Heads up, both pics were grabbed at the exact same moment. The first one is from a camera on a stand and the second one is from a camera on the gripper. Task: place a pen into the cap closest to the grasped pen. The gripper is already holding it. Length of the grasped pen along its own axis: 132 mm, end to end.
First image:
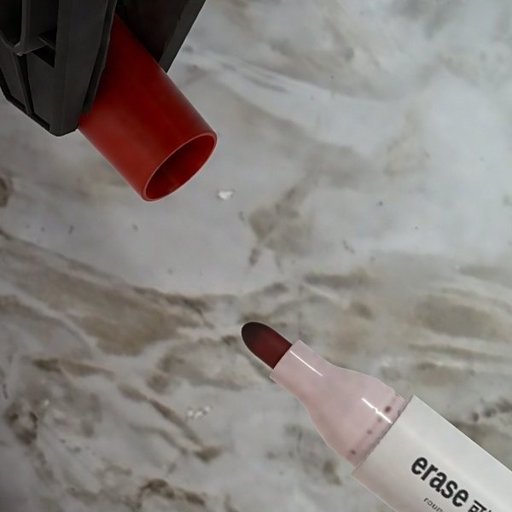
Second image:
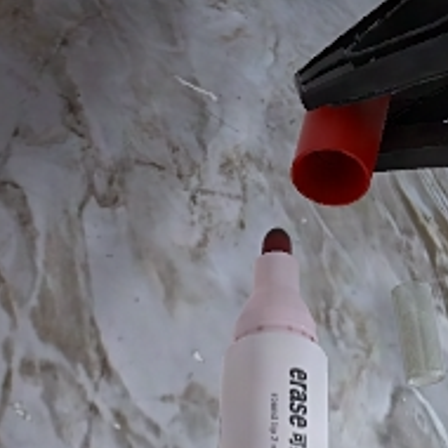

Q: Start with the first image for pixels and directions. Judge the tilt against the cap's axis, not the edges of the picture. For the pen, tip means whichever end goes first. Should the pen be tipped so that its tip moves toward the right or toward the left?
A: Its tip should move toward the right.
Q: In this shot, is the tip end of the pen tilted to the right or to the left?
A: It's tilted to the left.
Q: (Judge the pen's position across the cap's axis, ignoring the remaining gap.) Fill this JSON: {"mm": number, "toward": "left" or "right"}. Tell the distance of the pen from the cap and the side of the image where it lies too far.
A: {"mm": 9, "toward": "left"}
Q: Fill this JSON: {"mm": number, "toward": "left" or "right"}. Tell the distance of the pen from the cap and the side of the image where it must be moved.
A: {"mm": 9, "toward": "right"}
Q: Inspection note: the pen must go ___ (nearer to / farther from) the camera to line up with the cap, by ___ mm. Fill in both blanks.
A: Farther from, 5 mm
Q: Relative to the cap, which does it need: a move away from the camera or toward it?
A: away
